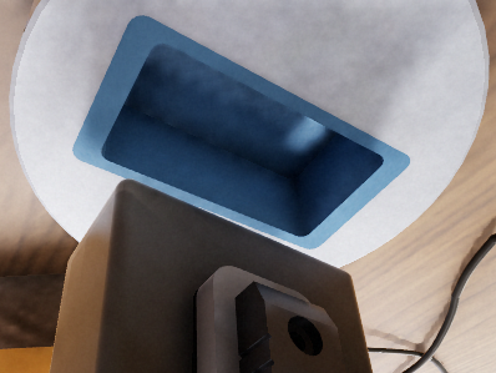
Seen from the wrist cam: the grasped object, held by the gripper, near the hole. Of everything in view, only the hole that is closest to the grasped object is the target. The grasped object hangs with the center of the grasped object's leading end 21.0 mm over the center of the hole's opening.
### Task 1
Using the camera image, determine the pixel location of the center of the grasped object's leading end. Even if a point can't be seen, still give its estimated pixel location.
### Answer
(213, 264)
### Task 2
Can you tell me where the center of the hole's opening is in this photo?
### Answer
(244, 157)
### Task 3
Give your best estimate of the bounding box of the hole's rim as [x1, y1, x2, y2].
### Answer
[97, 38, 388, 239]
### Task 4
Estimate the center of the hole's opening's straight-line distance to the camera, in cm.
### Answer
12.4 cm
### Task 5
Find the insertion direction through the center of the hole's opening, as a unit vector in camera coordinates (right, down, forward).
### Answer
[-0.02, -0.81, 0.58]
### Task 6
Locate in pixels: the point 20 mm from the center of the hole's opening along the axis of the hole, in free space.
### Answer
(251, 223)
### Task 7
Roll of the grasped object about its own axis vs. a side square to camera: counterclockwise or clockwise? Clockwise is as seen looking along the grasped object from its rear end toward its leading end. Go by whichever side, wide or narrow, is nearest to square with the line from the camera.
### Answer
clockwise
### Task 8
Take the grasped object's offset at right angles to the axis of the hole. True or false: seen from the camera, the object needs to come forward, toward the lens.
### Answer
True
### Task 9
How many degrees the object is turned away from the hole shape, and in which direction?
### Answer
2° clockwise
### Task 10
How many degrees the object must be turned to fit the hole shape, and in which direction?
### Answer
2° counterclockwise
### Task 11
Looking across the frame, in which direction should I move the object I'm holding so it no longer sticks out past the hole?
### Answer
To the right.
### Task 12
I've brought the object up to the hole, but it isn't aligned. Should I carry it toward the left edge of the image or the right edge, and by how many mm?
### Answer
The right edge, 8.6 mm
